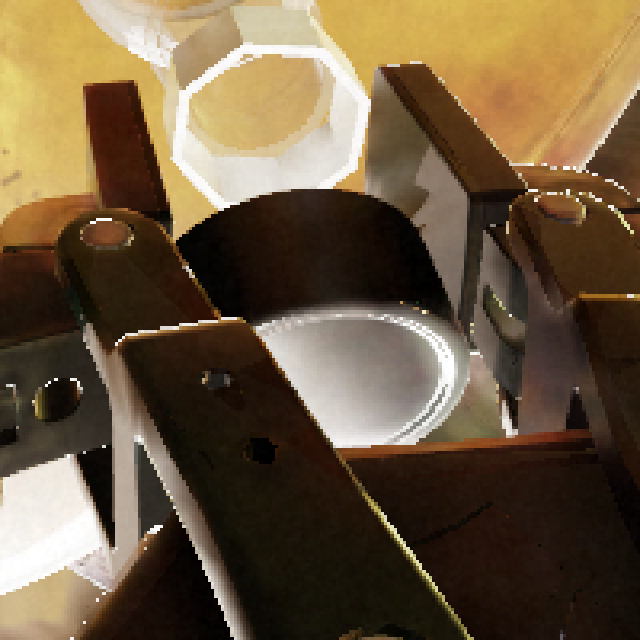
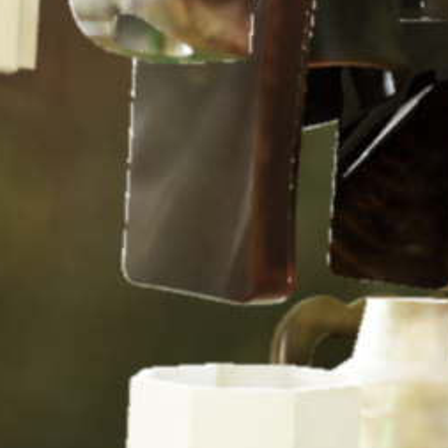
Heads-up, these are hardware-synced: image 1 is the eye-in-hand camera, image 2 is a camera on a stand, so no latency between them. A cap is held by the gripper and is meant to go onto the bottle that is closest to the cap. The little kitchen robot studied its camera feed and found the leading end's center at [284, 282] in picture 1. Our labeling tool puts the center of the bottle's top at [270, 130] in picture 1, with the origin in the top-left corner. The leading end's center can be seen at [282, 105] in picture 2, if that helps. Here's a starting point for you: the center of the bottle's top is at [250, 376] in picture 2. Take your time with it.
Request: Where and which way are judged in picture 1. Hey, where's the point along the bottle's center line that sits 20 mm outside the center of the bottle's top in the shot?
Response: [296, 204]
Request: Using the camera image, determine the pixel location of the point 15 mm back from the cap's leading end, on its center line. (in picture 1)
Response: [313, 385]
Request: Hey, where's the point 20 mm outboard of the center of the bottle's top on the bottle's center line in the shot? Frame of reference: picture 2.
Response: [258, 221]
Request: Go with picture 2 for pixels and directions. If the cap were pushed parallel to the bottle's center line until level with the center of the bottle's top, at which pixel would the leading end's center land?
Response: [269, 373]
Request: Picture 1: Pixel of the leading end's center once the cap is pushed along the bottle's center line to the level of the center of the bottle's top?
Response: [239, 136]
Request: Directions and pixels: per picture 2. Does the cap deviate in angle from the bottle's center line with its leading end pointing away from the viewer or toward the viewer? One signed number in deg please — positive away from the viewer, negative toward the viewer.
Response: -7
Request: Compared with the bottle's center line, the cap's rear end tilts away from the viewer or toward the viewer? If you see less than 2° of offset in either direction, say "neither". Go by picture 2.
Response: away
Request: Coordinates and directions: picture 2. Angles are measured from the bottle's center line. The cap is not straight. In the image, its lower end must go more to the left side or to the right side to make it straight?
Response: left
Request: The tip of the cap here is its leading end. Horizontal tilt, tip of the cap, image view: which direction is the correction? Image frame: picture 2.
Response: Left
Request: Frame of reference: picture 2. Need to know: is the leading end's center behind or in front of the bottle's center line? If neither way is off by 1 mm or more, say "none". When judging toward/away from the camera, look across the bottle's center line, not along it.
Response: behind
